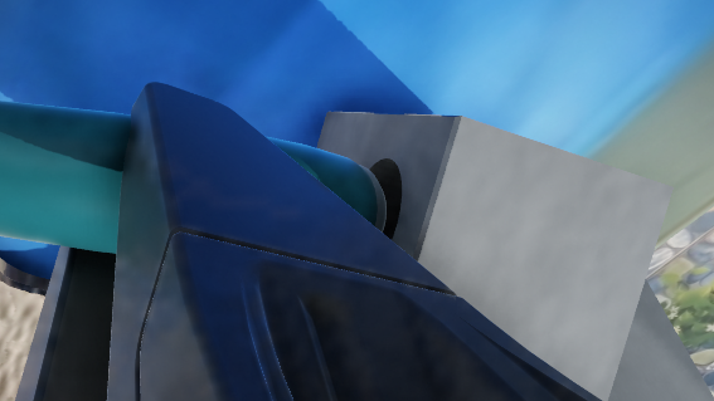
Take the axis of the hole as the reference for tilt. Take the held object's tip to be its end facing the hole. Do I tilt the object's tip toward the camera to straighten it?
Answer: Yes.
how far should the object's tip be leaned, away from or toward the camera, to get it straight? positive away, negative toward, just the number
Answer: -21.2°
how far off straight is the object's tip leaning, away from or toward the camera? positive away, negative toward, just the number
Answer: +21.2°
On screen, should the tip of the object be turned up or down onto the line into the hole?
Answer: down
